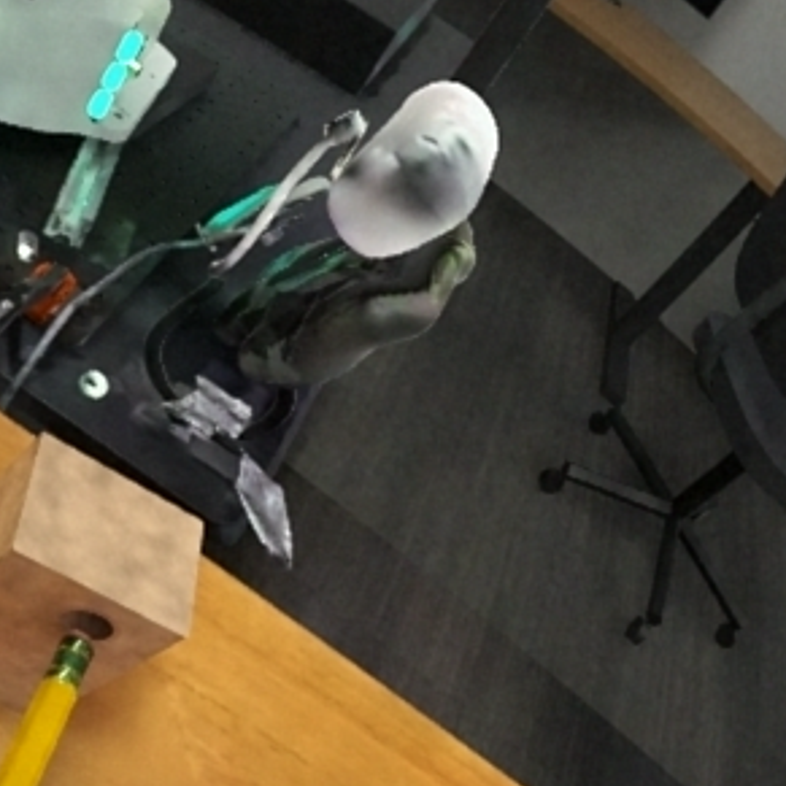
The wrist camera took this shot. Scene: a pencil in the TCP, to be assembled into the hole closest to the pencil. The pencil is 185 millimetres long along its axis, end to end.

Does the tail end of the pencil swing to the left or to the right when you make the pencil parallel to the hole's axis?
Right
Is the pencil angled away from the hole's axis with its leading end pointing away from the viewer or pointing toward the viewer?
Away
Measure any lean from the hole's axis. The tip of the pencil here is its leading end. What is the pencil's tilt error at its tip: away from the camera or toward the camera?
The tip is off by 15° away from the camera.
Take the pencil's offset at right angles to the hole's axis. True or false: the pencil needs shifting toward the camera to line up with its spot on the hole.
True
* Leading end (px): (82, 637)
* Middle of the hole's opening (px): (86, 625)
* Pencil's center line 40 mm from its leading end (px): (26, 757)
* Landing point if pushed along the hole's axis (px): (82, 633)
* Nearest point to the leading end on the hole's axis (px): (85, 629)
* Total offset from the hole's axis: 4 mm
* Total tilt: 18°
